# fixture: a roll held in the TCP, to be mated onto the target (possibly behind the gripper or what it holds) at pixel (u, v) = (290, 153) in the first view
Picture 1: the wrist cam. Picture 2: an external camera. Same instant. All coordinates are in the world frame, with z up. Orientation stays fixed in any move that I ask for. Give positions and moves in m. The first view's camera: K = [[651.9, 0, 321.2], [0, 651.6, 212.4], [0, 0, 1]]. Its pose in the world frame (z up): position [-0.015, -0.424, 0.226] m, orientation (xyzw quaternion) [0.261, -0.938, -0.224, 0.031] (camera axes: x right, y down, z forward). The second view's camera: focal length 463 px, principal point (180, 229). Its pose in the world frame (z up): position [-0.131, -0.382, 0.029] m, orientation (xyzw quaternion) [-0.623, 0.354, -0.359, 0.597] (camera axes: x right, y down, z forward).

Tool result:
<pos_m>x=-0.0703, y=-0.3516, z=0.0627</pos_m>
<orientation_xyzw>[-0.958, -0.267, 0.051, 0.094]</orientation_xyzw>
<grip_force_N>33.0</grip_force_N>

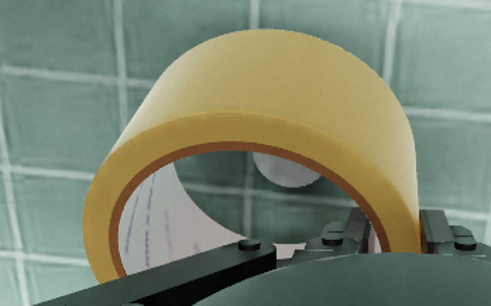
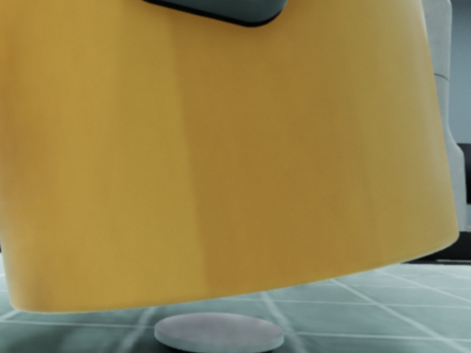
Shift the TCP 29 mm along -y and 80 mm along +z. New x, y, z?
x=-0.0703, y=-0.3806, z=0.1427
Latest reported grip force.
33.0 N
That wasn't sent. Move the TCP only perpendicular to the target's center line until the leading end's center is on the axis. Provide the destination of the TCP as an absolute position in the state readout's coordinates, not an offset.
x=-0.0741, y=-0.3520, z=0.0627
